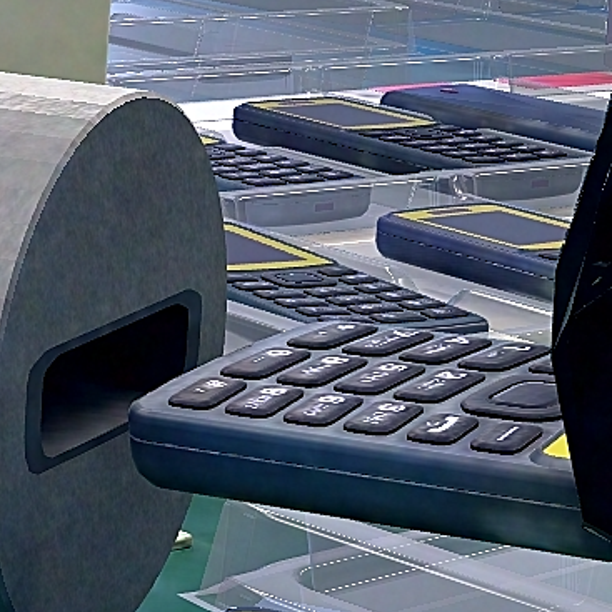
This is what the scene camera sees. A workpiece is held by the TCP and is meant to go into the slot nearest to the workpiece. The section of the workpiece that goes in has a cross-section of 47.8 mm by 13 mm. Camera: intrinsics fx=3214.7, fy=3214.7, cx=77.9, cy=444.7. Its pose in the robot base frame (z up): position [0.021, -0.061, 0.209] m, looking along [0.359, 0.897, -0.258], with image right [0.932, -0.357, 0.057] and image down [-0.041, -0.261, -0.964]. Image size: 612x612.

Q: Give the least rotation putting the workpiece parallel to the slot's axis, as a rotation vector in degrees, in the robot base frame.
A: [4, 4, 15]
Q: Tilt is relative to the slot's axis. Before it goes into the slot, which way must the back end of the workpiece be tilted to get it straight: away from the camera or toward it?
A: The back end must be tilted 15.5° away from the camera.
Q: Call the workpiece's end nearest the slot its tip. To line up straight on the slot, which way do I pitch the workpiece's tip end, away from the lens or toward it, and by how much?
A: Toward the lens, 15.5°
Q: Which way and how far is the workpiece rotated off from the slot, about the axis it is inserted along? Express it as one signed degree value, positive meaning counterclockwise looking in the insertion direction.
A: +6.6°
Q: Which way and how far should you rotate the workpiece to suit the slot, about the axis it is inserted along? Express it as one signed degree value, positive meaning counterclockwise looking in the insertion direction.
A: -6.6°
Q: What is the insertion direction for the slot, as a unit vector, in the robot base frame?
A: [-0.69, 0.72, 0.00]
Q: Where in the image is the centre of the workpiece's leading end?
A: [210, 393]
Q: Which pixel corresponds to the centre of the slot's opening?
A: [117, 378]
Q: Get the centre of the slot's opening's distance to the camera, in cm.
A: 45.4 cm
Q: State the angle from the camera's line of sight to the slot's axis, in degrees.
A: 67.0
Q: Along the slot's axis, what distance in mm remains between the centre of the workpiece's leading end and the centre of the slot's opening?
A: 14.3 mm
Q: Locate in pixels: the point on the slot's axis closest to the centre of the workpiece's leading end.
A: [210, 393]
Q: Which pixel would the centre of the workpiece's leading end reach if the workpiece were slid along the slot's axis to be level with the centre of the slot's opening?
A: [117, 378]
